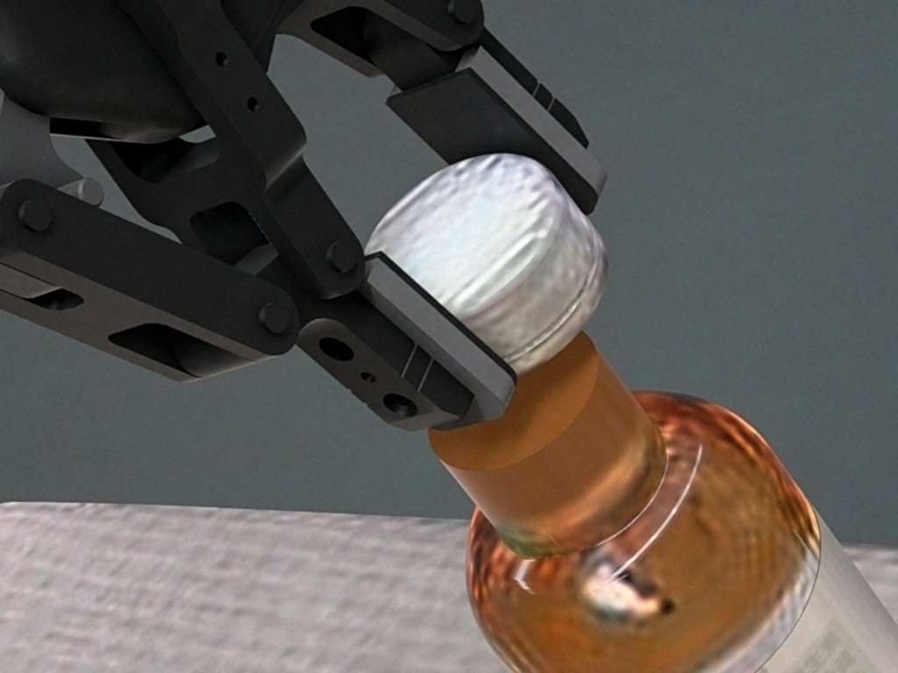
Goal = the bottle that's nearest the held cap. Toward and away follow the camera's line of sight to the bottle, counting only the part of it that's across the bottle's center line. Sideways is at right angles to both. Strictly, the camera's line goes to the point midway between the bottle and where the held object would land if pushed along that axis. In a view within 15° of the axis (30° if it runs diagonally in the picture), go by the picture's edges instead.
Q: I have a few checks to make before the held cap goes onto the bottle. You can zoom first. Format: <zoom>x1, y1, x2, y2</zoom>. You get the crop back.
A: <zoom>290, 163, 800, 673</zoom>
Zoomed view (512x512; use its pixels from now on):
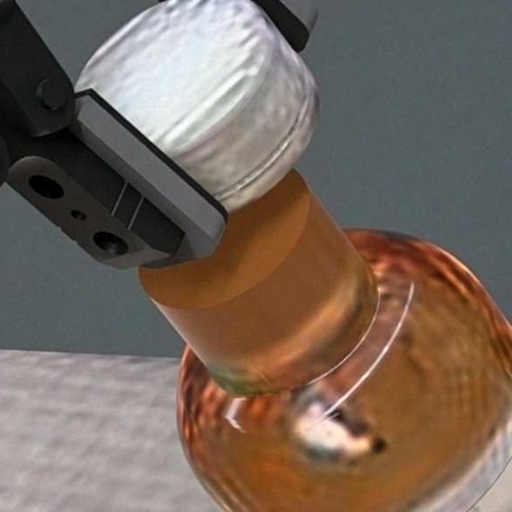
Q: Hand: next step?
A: Shift the held cap 9 mm left and 12 mm closer to the camera. Then push it straight on.
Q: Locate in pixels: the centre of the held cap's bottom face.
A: (216, 140)
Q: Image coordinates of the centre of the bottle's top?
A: (223, 233)
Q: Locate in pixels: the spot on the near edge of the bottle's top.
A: (259, 283)
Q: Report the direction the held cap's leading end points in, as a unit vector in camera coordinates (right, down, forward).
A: [0.46, 0.63, 0.62]
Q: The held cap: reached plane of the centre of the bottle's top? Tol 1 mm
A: no
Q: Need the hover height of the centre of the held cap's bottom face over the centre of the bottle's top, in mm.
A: 9
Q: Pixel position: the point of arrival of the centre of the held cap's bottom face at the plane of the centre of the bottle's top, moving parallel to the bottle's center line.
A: (239, 171)
